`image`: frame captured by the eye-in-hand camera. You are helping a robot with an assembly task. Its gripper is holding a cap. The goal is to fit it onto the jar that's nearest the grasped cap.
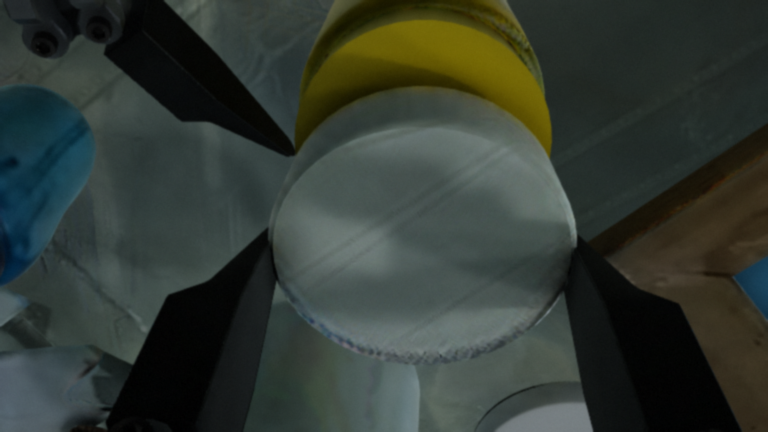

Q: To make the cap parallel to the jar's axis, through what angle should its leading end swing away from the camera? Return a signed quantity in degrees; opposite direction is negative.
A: 5
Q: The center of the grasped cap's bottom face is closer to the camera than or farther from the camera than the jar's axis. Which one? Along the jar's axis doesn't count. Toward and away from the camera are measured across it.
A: Farther
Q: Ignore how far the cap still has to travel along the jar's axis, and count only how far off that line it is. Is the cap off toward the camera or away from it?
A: away
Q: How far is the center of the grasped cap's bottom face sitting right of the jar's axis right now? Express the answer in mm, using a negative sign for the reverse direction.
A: -0.4
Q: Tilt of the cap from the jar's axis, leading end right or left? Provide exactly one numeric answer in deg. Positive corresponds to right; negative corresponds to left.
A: 1
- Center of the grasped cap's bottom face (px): (420, 212)
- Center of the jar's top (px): (421, 148)
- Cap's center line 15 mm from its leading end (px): (420, 255)
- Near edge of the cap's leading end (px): (418, 85)
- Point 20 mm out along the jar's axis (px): (422, 193)
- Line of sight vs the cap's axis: 34°
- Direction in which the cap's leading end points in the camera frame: [0.05, -0.56, 0.83]
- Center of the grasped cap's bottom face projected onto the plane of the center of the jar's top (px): (420, 198)
